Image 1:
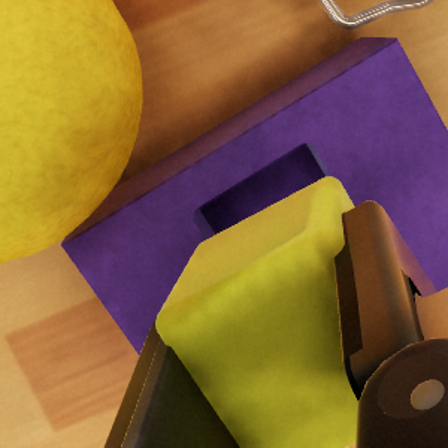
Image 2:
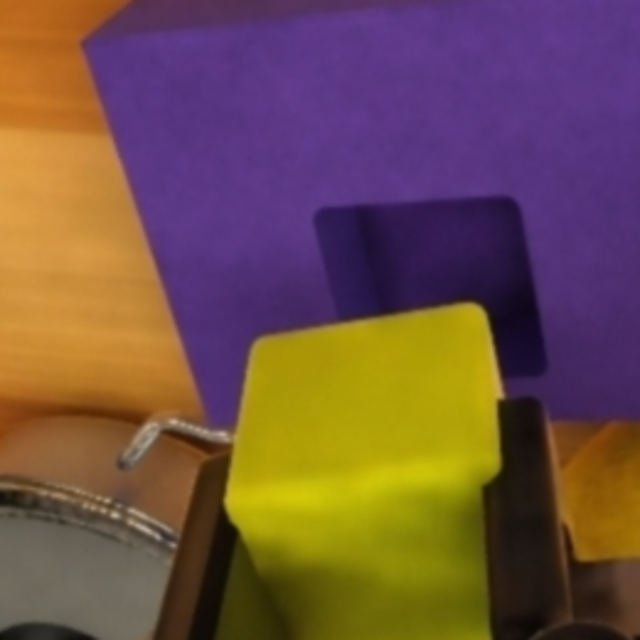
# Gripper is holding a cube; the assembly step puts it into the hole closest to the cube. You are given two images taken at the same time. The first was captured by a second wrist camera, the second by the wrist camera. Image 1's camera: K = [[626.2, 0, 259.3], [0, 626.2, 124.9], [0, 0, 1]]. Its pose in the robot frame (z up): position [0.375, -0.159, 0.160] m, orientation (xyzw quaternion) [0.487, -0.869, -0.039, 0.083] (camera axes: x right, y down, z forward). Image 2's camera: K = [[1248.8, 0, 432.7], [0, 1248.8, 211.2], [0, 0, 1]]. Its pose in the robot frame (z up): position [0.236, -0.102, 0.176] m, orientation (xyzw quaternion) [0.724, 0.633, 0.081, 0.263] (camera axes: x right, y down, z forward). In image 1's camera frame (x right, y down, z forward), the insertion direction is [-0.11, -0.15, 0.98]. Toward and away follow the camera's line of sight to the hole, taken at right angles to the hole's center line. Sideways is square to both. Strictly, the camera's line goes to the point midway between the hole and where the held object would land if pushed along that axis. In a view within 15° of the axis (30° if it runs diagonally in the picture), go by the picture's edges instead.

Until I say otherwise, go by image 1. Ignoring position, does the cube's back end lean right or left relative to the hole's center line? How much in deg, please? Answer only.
left, 13.2°
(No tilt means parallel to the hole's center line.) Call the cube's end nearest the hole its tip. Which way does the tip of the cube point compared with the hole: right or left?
Right
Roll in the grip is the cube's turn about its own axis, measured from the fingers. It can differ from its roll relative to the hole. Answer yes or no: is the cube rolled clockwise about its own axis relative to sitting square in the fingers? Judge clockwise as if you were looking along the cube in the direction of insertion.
yes
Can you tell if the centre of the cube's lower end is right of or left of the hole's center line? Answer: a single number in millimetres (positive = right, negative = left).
0
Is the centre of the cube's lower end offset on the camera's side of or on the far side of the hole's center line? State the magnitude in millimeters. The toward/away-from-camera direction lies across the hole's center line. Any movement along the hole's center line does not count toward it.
0 mm
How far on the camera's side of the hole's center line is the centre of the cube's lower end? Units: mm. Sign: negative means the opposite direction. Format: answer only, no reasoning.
0
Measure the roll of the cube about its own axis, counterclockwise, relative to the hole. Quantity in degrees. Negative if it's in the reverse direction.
-0.3
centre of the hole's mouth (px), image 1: (284, 233)
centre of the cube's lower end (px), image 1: (303, 275)
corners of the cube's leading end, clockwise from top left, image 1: (195, 243), (334, 170), (414, 308), (275, 373)
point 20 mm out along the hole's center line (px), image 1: (300, 267)
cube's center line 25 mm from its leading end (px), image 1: (293, 351)
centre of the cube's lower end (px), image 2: (389, 402)
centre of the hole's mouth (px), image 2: (431, 293)
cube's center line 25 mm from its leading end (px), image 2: (386, 551)
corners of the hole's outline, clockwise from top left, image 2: (309, 208), (517, 194), (550, 376), (354, 381)
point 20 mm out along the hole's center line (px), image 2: (398, 376)
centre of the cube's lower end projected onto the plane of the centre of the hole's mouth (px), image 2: (431, 296)
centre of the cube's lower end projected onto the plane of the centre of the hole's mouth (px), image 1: (283, 231)
